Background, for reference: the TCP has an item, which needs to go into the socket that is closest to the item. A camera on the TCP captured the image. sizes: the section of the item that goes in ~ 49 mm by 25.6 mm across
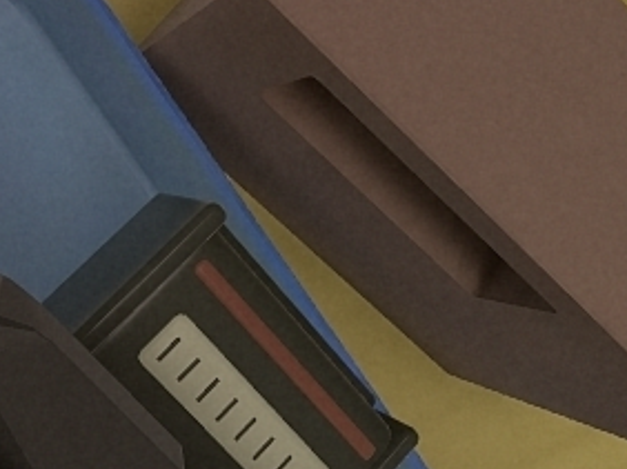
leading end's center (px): [295, 307]
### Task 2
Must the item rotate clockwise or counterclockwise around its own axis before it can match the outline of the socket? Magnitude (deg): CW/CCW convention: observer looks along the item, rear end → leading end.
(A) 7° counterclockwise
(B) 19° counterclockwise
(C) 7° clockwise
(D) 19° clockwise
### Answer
A
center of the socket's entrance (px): [402, 199]
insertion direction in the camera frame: [0.62, -0.76, 0.22]
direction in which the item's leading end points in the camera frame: [0.67, -0.68, 0.29]
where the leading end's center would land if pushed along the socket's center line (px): [390, 190]
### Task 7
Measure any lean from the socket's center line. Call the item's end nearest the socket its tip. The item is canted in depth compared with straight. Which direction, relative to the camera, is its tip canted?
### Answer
Away from the camera
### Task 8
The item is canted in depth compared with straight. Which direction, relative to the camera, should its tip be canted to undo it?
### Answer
Toward the camera
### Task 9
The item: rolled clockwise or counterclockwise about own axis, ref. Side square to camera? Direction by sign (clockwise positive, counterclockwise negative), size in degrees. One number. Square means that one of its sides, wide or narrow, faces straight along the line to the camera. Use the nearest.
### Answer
+24
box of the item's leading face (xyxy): [167, 185, 428, 432]
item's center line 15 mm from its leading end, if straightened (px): [231, 386]
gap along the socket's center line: 23.4 mm
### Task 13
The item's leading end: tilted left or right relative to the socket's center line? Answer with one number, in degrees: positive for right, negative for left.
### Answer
+5
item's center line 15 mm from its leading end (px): [225, 379]
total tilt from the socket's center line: 6°
